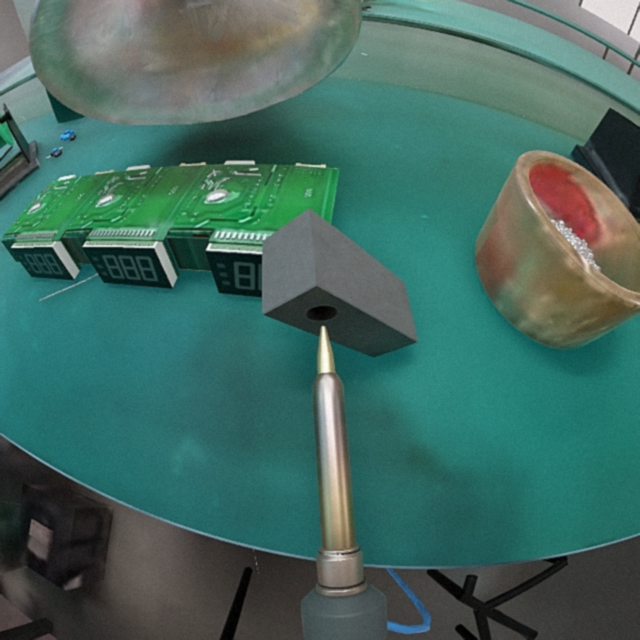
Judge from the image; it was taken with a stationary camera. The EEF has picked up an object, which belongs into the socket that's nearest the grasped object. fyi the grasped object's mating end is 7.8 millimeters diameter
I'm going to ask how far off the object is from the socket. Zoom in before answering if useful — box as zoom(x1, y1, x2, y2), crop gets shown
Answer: zoom(240, 270, 390, 420)
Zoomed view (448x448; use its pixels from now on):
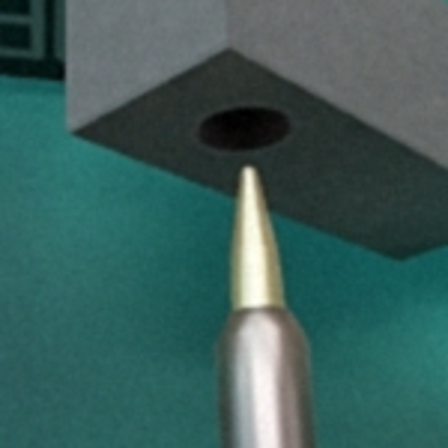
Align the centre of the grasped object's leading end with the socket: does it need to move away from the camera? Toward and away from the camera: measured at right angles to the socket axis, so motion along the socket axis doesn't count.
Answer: yes
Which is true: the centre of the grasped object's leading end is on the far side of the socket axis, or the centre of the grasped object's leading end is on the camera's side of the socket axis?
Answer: camera's side
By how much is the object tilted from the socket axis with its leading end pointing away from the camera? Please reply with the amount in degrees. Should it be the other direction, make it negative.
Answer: 1
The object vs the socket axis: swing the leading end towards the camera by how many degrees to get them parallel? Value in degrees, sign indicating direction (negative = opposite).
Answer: 1
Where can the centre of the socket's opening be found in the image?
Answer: x=244, y=130
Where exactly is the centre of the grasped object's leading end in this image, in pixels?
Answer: x=248, y=166
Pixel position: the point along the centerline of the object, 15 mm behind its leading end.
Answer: x=260, y=328
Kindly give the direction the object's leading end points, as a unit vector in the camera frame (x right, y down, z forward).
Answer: [-0.06, -0.89, 0.45]
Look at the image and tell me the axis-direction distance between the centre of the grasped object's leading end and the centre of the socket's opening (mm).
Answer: 6 mm
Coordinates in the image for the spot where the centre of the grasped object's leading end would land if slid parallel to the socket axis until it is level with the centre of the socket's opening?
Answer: x=242, y=105
